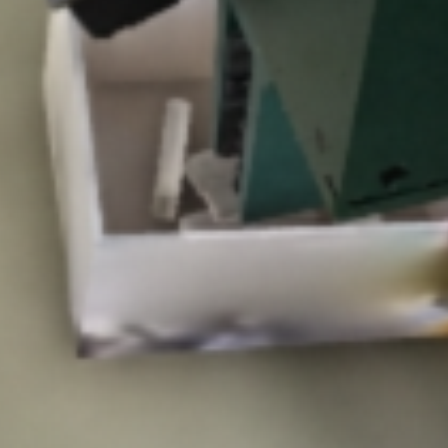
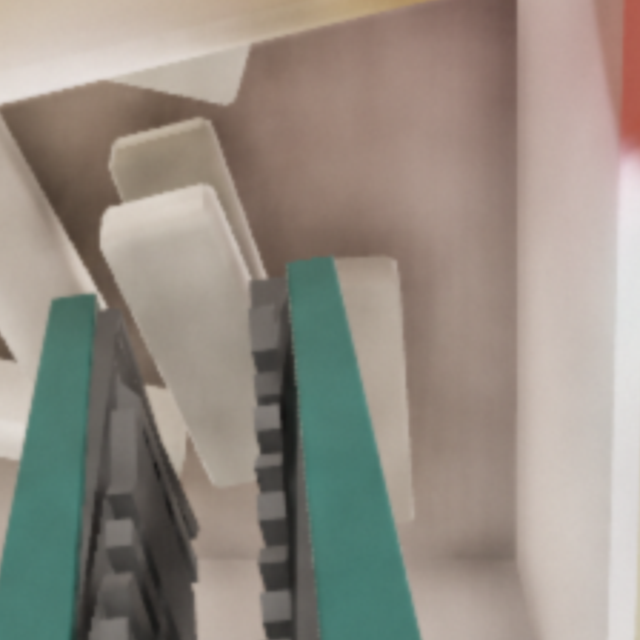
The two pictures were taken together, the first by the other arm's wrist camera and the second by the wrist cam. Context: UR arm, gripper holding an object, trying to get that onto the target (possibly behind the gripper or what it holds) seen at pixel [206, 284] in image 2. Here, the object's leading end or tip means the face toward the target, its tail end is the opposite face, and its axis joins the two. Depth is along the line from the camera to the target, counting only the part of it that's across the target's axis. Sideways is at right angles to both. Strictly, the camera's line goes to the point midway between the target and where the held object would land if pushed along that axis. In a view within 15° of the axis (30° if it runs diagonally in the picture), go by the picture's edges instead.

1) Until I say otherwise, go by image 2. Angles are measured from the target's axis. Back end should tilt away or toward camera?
toward
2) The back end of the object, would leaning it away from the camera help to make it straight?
No
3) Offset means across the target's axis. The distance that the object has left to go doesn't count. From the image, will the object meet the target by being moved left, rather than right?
Yes
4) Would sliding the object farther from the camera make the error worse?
No
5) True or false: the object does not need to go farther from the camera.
False
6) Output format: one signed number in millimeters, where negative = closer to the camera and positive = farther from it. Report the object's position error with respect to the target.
-3.7
